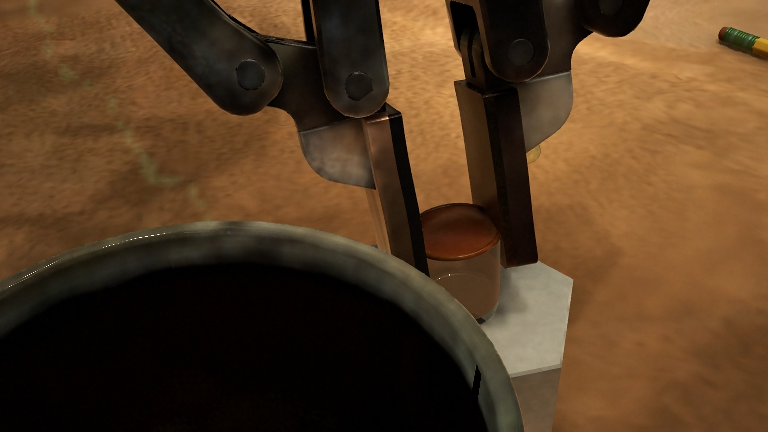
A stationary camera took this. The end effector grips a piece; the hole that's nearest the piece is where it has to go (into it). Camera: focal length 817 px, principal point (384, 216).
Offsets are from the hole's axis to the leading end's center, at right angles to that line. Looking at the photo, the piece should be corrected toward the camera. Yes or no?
No
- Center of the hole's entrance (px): (453, 299)
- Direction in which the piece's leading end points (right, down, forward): [0.11, 0.83, 0.55]
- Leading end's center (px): (458, 297)
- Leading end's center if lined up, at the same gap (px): (454, 291)
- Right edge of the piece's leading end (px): (500, 297)
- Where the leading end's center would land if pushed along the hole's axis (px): (458, 305)
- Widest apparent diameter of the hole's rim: 88 px
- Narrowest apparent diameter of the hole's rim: 57 px
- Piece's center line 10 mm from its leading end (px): (455, 261)
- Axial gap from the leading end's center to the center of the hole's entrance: 0.23 cm
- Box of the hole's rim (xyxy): [409, 272, 497, 329]

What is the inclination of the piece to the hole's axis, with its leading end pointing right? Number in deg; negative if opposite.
6

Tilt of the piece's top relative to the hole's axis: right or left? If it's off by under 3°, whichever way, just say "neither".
Left
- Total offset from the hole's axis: 0.23 cm
